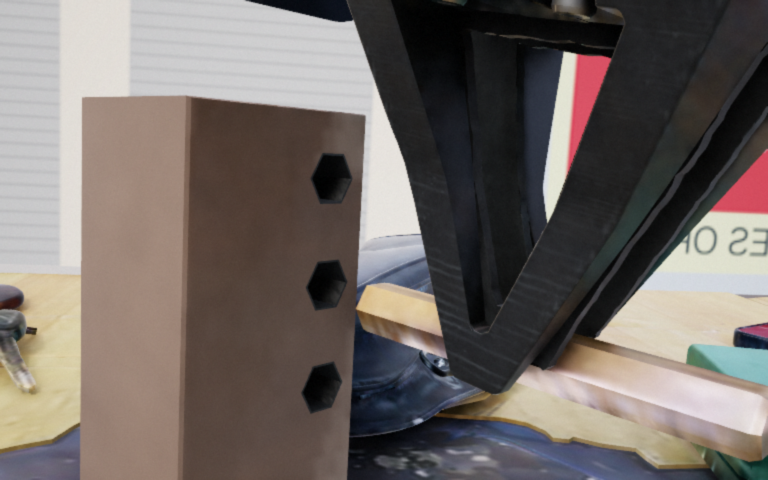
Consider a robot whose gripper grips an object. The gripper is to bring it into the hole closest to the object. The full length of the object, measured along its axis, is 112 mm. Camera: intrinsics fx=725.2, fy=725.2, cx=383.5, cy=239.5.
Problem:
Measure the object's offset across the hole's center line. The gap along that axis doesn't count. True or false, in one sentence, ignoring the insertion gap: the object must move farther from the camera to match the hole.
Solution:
True, it must move farther from the camera.

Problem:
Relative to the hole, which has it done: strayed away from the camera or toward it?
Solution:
toward

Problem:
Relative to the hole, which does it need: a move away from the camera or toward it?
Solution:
away

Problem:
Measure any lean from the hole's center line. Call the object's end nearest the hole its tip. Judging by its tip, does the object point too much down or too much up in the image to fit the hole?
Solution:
up

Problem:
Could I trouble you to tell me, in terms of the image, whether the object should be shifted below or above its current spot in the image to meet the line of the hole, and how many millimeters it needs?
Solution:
Above, 2 mm

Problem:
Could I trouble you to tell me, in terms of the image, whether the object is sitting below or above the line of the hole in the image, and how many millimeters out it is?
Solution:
Below, 2 mm

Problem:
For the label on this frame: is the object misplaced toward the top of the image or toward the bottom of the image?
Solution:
Bottom
